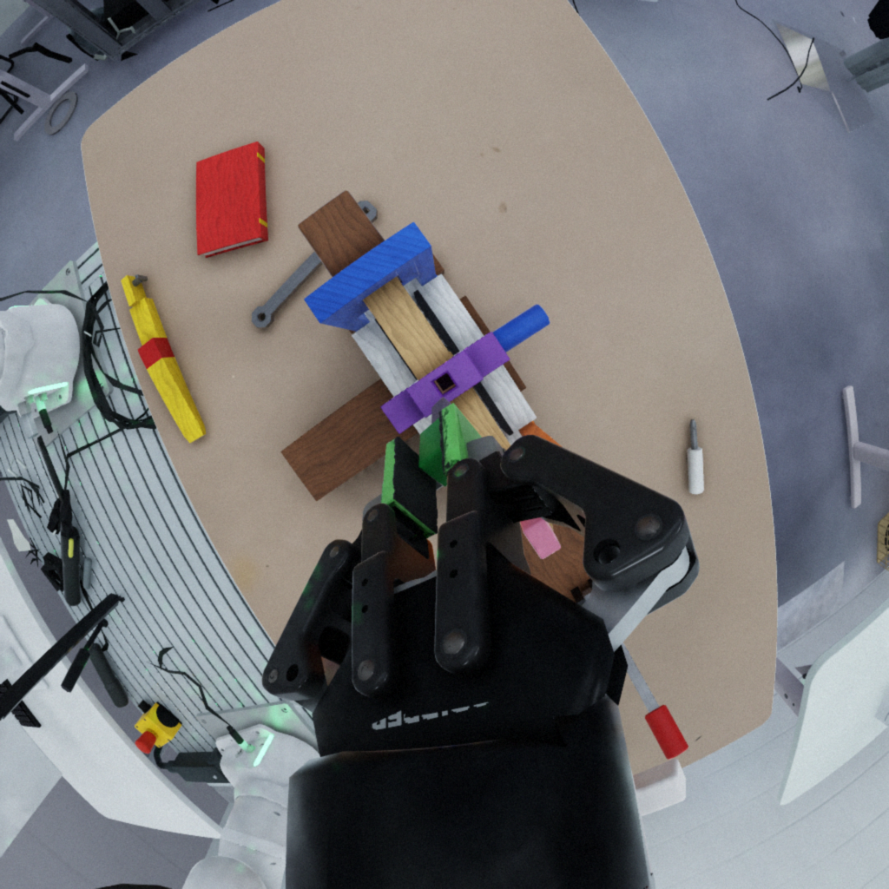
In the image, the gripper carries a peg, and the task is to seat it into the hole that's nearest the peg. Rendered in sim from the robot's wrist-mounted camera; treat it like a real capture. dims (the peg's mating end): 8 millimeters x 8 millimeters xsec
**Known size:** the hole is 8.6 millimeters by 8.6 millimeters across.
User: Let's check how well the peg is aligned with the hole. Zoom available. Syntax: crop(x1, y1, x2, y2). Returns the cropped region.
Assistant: crop(400, 360, 500, 460)
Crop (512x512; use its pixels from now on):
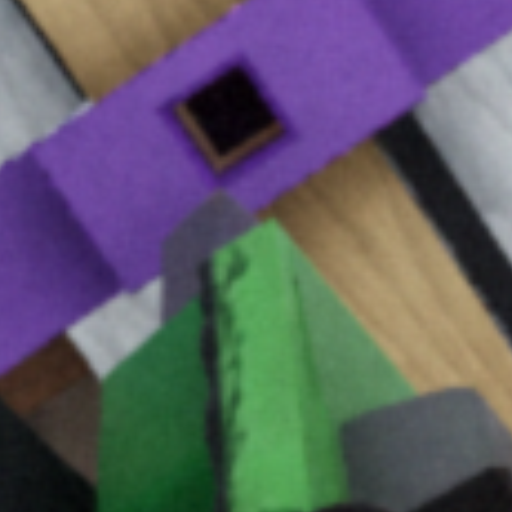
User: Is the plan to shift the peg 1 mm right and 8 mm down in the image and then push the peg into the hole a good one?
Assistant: Not yet. That move goes the wrong way. Tilt the peg's back end 22° up in the image, pivoting on its leading end. Roll it 11° clockwise, as seen from its back end. Shift the peg 1 mm right and 8 mm up in the image. Then slide it straight in.
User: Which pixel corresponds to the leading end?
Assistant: (219, 218)
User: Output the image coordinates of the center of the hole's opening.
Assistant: (228, 122)
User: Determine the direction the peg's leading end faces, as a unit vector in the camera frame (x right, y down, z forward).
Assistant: [-0.02, -0.56, 0.83]
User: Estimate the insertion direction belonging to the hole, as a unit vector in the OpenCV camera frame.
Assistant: [0.01, -0.20, 0.98]
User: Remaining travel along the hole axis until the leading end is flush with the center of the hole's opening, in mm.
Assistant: Hard to tell from nearly end-on: probably 3 to 27 mm. A side view would help.
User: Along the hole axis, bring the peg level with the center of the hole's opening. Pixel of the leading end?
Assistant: (221, 205)
